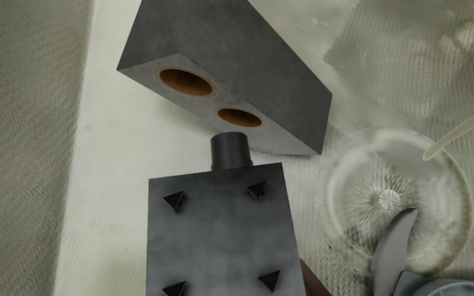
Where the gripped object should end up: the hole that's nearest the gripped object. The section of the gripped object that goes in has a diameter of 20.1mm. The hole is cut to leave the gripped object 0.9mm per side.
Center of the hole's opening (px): (239, 118)
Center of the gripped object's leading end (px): (228, 137)
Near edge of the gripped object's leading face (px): (229, 131)
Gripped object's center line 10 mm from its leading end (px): (230, 158)
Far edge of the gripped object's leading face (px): (227, 142)
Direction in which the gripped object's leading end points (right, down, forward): [-0.12, -0.96, 0.25]
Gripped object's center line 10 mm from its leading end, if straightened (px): (223, 157)
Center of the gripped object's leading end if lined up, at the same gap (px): (233, 141)
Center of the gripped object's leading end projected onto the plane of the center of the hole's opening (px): (234, 114)

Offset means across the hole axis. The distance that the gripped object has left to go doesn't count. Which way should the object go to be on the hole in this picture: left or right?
right

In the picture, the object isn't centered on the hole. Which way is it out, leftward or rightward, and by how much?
Leftward, 2.9 mm

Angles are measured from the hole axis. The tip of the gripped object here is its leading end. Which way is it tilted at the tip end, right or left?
left

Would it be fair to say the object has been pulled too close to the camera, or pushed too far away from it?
pulled

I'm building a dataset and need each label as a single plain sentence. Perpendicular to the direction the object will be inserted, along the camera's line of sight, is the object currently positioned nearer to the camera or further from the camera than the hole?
It is positioned nearer to the camera.
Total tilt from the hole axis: 20 deg
